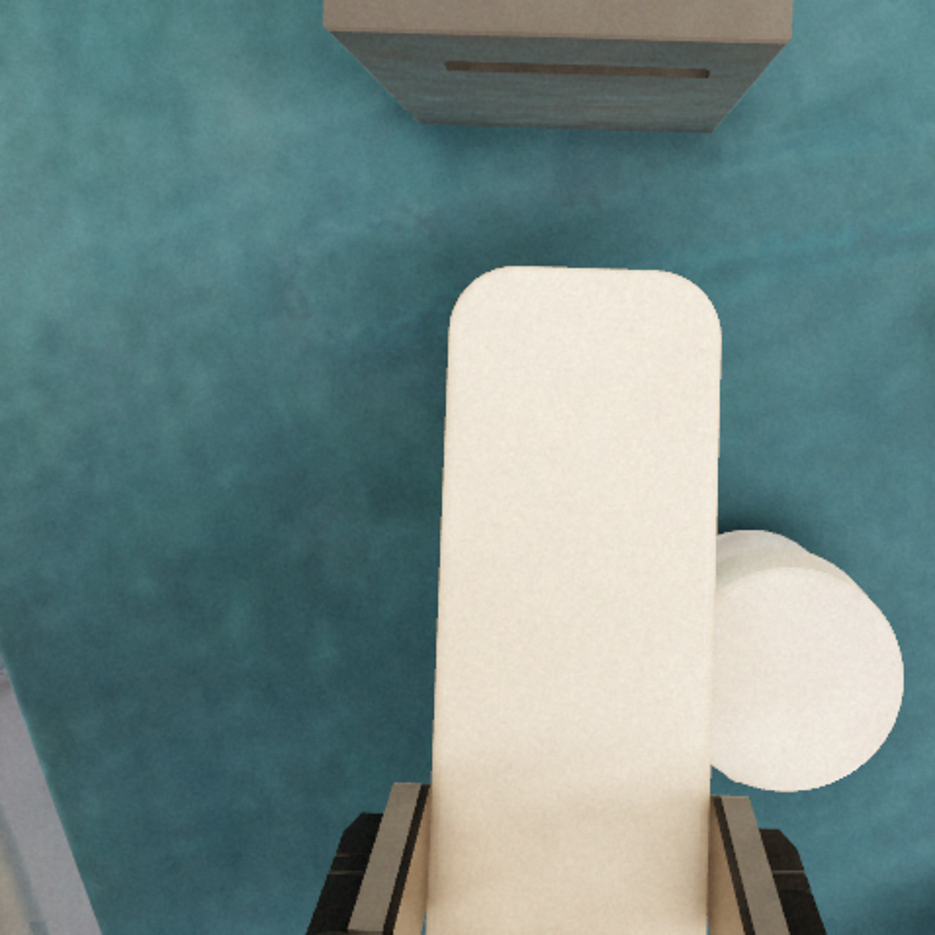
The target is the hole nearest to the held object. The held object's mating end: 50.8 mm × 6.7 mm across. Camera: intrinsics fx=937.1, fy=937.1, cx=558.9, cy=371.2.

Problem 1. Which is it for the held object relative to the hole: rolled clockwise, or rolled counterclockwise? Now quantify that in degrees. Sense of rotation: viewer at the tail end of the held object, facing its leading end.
clockwise, 1°
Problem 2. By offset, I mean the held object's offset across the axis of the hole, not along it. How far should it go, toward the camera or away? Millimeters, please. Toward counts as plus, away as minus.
-12.3 mm
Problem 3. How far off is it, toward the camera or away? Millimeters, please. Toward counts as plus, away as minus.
+12.3 mm
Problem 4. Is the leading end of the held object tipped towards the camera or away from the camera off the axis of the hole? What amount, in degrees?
away, 8°
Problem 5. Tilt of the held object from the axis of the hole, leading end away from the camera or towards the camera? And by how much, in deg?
away, 8°
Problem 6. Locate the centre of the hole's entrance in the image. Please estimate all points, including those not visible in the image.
(577, 69)
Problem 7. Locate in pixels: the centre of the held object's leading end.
(586, 268)
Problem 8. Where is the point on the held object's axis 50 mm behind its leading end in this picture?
(578, 537)
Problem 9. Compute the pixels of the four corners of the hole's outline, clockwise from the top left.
(441, 60), (713, 68), (707, 78), (447, 70)
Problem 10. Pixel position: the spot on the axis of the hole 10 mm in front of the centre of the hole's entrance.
(575, 121)
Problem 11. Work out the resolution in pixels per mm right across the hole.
5.1
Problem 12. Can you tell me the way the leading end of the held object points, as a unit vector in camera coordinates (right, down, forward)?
[0.03, -1.00, 0.05]
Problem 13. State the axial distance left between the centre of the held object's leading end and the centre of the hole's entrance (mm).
39.2 mm
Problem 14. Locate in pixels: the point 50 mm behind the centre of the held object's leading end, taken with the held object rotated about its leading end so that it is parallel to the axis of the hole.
(577, 529)
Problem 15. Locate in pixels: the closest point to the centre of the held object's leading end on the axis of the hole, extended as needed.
(570, 269)
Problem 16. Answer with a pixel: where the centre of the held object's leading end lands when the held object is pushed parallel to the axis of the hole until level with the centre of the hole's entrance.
(594, 54)
